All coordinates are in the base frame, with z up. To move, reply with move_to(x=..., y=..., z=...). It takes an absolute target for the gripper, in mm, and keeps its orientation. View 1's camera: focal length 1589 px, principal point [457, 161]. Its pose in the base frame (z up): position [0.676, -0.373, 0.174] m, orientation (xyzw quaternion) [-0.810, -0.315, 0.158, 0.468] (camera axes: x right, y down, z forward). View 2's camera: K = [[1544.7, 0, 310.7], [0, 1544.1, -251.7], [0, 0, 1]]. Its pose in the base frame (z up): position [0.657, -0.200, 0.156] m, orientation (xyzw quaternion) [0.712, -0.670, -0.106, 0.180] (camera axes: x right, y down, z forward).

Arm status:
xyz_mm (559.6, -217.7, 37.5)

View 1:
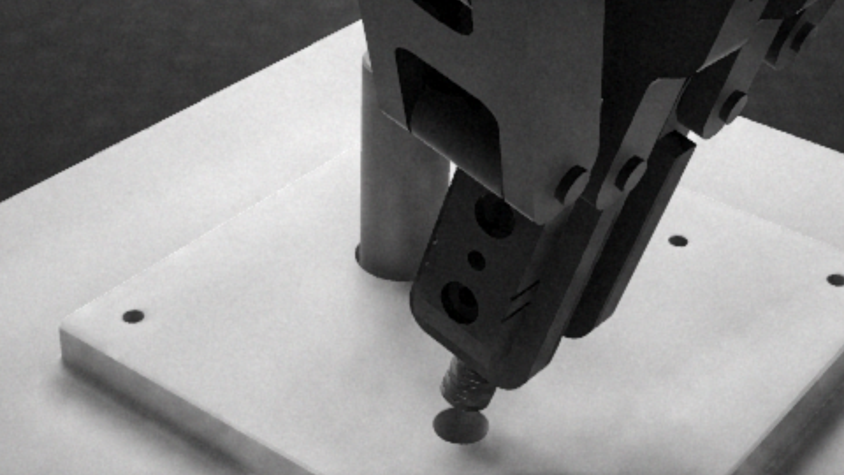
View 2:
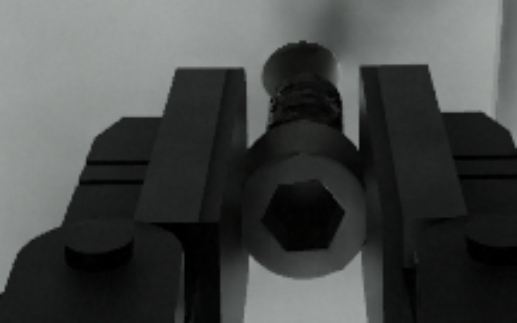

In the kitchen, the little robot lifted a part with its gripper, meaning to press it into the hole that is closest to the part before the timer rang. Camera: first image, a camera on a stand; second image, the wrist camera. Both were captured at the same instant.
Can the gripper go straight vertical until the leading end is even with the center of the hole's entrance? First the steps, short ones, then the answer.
Now at (559.6, -217.7, 37.5)
Move by (0.0, 0.0, -6.5)
x: 559.6 + 0.0 = 559.6
y: -217.7 + 0.0 = -217.7
z: 37.5 - 6.5 = 31.0
=> move_to(x=559.6, y=-217.7, z=31.0)
